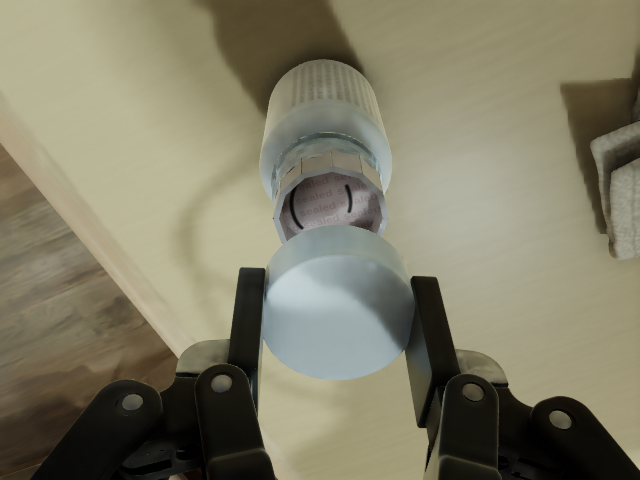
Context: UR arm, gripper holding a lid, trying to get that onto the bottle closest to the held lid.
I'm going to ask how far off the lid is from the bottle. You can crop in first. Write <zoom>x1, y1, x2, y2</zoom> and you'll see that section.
<zoom>200, 100, 510, 410</zoom>
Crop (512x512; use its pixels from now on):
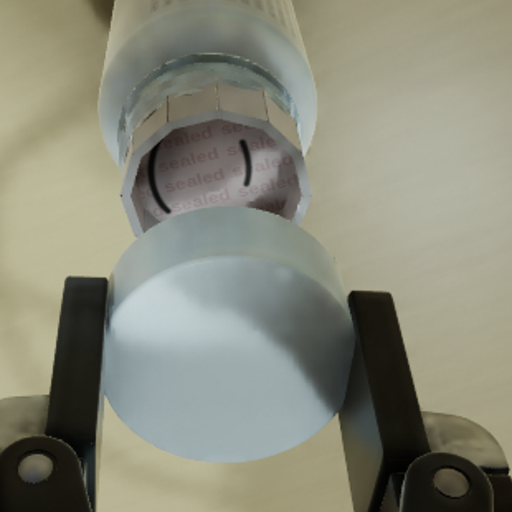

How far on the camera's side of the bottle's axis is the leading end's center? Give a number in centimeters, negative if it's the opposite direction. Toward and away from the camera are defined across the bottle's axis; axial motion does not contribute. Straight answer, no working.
-0.89

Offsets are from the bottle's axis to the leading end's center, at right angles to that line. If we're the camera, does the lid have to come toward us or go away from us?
toward us

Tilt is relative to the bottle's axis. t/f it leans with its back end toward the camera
true

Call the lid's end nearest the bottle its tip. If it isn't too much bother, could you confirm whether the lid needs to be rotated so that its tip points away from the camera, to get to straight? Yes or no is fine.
No

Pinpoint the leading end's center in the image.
(224, 310)

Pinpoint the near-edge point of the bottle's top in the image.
(210, 109)

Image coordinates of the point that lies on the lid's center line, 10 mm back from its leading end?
(226, 343)

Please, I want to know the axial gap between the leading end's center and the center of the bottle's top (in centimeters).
2.60

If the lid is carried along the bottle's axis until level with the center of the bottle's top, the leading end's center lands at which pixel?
(219, 232)

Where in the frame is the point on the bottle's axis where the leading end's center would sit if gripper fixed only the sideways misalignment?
(221, 271)
